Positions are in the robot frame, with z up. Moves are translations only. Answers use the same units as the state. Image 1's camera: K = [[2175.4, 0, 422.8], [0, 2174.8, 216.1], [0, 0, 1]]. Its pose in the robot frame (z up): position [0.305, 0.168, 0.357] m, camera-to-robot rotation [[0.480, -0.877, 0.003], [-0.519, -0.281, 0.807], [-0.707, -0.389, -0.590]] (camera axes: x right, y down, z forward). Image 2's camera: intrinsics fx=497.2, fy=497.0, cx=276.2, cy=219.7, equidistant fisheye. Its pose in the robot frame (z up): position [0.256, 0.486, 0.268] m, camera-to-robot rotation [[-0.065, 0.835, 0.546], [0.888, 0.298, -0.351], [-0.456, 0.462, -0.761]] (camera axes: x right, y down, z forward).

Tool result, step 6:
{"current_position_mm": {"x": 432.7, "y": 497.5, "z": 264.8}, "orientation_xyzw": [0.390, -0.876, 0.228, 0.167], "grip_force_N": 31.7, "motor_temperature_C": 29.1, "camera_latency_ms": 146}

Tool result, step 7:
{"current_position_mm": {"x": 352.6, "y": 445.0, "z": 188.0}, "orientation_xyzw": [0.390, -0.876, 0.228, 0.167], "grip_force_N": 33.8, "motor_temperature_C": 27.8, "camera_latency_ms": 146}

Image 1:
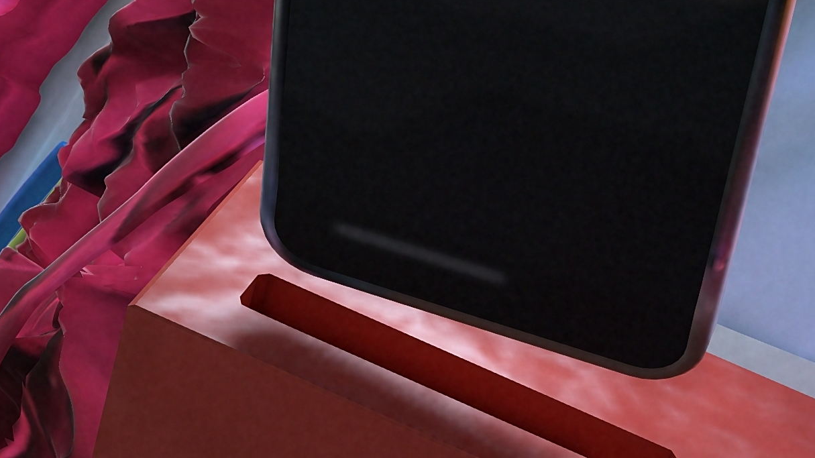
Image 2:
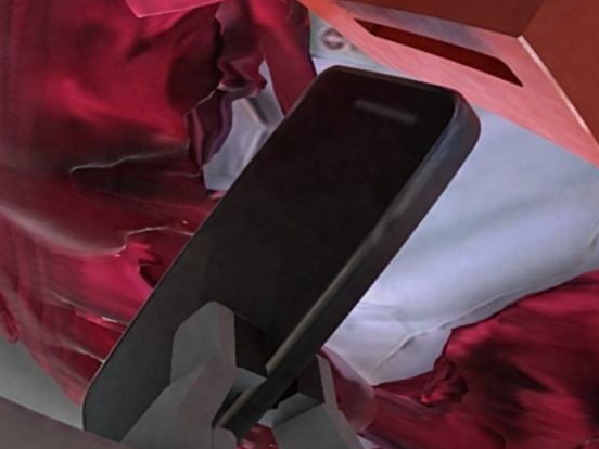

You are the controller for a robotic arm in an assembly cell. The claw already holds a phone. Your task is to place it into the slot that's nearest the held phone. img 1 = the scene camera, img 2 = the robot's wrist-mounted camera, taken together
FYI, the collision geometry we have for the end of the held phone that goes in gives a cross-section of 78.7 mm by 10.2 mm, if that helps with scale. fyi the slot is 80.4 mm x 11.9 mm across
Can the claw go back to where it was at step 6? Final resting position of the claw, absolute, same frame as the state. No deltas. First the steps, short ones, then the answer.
Now at {"x": 352.6, "y": 445.0, "z": 188.0}
Move by {"x": 80.1, "y": 52.5, "z": 76.8}
x: 352.6 + 80.1 = 432.7
y: 445.0 + 52.5 = 497.5
z: 188.0 + 76.8 = 264.8
Answer: {"x": 432.7, "y": 497.5, "z": 264.8}
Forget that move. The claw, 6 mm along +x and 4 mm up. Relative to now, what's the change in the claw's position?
{"x": 6.0, "y": 0.0, "z": 4.0}
